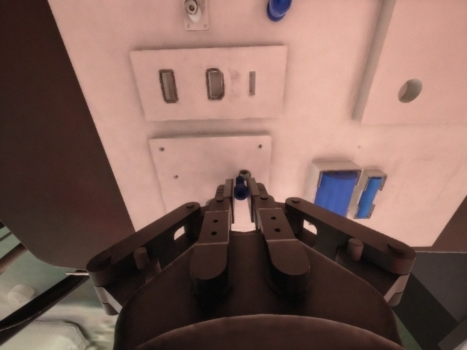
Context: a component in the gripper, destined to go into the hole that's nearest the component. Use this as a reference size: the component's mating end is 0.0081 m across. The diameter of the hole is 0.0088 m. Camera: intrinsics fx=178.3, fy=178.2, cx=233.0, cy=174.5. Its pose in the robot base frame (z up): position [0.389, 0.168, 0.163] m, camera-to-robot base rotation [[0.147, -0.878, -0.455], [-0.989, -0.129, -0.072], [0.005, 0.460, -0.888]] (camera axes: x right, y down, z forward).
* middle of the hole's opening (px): (244, 175)
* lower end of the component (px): (239, 179)
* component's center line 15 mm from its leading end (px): (240, 186)
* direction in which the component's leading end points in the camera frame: [0.00, -0.44, 0.90]
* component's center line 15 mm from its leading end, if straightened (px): (240, 187)
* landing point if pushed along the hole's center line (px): (239, 178)
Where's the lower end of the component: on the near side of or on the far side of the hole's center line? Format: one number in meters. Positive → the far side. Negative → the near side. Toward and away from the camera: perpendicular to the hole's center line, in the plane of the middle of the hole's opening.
0.0035
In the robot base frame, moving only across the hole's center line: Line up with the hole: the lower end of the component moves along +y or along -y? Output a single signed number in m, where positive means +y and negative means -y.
-0.0041
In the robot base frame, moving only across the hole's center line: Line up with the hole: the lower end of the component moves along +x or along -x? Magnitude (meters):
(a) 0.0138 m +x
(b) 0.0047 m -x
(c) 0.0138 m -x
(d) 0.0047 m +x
d
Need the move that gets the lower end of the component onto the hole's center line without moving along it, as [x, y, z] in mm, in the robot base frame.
[4.7, -4.1, 0.0]
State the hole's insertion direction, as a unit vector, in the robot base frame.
[0.00, 0.00, -1.00]
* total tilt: 2°
